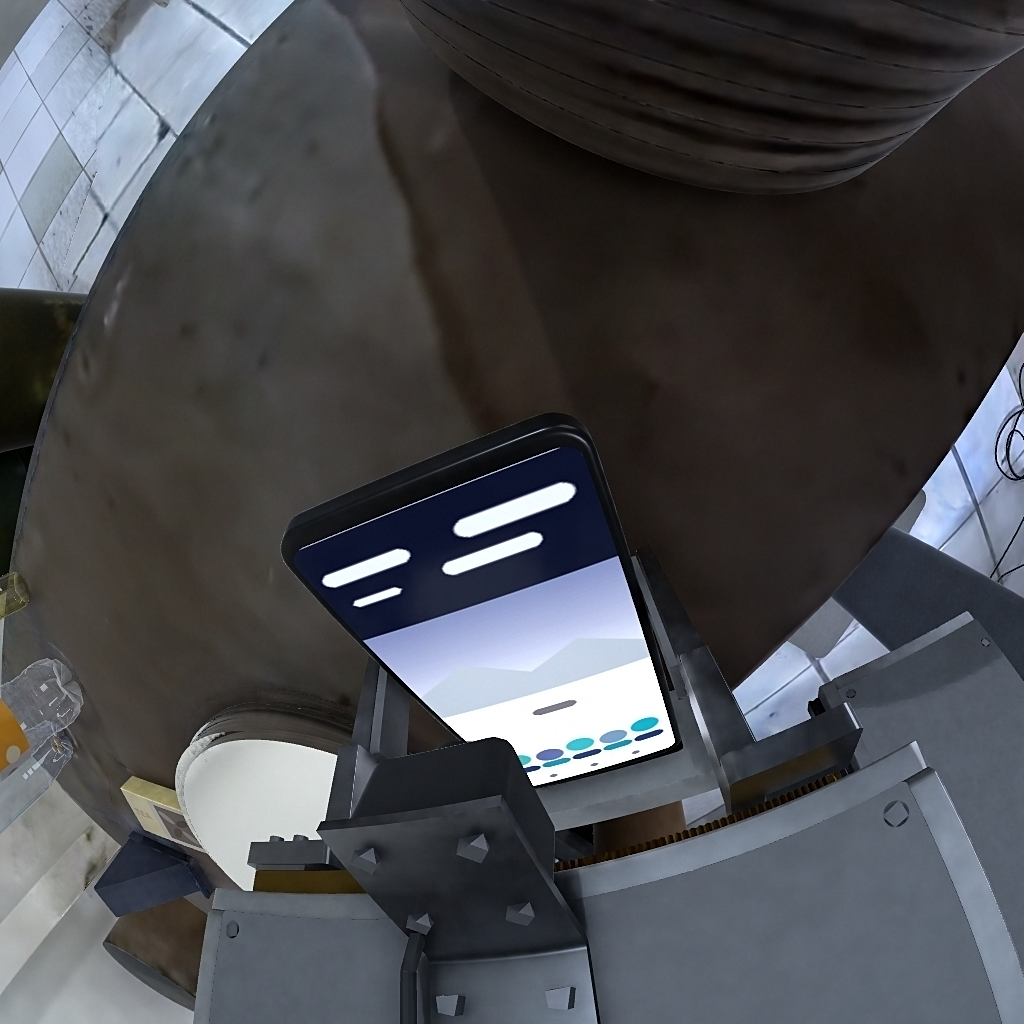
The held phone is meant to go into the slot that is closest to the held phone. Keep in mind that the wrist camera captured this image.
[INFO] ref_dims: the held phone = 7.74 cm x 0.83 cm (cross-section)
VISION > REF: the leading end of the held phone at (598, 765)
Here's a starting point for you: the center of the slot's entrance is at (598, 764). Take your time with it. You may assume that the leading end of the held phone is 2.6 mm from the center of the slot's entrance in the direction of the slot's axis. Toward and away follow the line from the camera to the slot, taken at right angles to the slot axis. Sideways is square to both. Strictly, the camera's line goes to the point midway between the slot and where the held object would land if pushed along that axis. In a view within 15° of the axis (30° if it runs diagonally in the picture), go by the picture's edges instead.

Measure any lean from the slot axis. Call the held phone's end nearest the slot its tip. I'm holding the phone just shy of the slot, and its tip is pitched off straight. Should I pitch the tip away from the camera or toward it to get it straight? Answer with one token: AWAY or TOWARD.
TOWARD

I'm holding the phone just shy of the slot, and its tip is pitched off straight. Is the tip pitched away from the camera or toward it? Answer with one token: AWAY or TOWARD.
AWAY

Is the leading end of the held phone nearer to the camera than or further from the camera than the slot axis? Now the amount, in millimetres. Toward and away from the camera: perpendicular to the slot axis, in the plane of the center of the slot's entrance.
Nearer, 1.6 mm

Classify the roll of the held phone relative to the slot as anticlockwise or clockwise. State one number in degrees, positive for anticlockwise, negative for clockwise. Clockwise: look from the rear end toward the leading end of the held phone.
+2

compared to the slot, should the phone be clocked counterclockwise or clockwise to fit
clockwise
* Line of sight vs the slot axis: 27°
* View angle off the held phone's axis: 24°
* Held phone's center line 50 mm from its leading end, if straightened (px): (567, 714)
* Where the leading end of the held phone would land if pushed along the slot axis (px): (599, 767)
